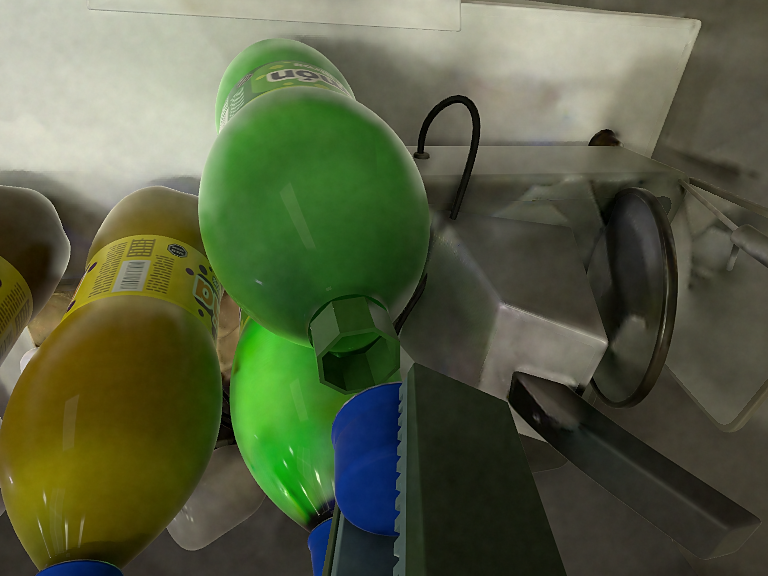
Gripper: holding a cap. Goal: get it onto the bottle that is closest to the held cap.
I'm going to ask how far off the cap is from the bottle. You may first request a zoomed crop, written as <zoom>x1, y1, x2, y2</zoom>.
<zoom>200, 300, 470, 570</zoom>
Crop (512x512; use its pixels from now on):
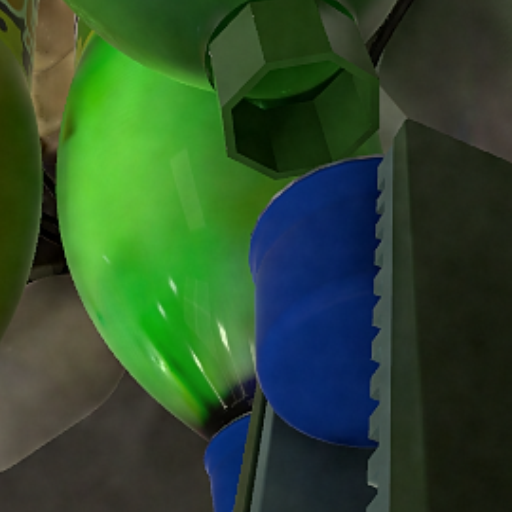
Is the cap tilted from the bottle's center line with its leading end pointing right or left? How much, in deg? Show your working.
Leading end at x=372, y=248
10 mm back along its center line: x=380, y=312
If it were straight, that would be at x=394, y=314
The difference has a component of 12.0 px left
At about 8.41 px/mm, that's 12.0 / 8.41 = 1.4 mm
Its rear end leans asin(1.4 / 10) = 8° that way, so its leading end points right
Final answer: right, 8°
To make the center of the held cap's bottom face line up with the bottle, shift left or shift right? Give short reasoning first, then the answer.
Leading end at x=372, y=248, bottle at x=303, y=118
Gap along the axis ≈ 24.3 mm
Pushed straight on, it lands at x=330, y=121
Its miss has a component of 25.2 px right
Scale that way ≈ 6.73 px/mm
Offset = 25.2 / 6.73 = 3.7 mm
Final answer: left
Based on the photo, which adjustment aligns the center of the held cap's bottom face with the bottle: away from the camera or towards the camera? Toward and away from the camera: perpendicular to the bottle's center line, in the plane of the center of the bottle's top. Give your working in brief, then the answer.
Leading end at x=372, y=248, bottle at x=303, y=118
Gap along the axis ≈ 24.3 mm
Pushed straight on, it lands at x=330, y=121
Its miss has a component of 11.1 px away from the camera
Scale that way ≈ 4.85 px/mm
Offset = 11.1 / 4.85 = 2.3 mm
Final answer: towards
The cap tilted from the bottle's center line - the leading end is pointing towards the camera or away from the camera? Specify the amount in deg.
away, 6°
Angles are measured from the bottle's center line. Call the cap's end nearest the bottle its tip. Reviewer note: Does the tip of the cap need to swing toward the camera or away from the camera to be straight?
The tip needs to swing 6° toward the camera.
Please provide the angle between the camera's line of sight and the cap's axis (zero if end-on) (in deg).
47°
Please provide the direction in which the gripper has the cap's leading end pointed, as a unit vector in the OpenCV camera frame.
[-0.08, -0.50, 0.86]
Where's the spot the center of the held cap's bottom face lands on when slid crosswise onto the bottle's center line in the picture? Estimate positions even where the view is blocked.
x=341, y=247
